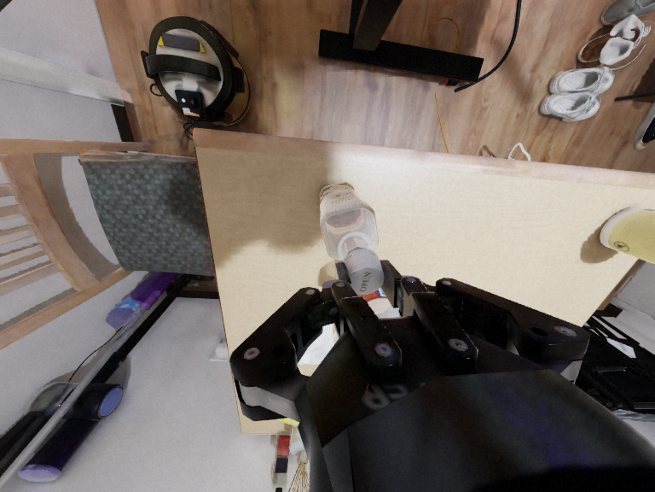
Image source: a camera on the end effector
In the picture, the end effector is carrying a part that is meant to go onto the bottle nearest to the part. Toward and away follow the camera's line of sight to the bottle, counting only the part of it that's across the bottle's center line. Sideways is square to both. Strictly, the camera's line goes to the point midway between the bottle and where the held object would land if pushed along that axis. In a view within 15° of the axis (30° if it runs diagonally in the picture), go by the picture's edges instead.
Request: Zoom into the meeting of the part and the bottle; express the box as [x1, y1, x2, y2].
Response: [310, 210, 410, 310]
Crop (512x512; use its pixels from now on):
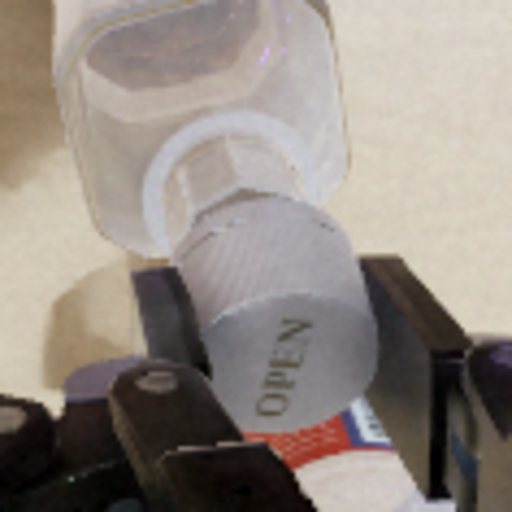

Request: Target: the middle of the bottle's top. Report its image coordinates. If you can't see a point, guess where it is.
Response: [250, 249]

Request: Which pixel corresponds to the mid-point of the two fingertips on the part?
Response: [264, 319]

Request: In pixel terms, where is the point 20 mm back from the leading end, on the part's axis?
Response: [283, 363]

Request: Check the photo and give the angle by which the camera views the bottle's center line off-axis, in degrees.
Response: 30.7 deg

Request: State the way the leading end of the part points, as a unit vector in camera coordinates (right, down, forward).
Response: [-0.05, -0.59, 0.81]

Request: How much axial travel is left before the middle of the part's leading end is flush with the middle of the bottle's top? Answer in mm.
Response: 4 mm

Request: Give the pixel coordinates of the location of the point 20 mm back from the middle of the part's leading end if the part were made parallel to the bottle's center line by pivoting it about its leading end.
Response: [283, 343]

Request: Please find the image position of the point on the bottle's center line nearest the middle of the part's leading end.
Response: [254, 260]

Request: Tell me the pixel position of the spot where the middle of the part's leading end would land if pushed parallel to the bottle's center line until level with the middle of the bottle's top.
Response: [254, 262]

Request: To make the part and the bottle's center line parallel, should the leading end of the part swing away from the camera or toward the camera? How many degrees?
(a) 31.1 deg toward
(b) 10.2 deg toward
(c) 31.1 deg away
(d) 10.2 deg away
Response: d

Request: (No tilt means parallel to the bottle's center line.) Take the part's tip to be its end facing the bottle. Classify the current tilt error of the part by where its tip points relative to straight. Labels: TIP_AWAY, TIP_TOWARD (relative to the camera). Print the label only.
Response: TIP_TOWARD

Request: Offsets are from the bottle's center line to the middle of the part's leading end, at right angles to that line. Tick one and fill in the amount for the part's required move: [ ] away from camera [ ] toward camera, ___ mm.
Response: Toward camera, 3 mm

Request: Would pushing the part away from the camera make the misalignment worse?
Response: Yes

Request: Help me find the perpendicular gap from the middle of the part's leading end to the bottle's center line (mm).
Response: 3 mm
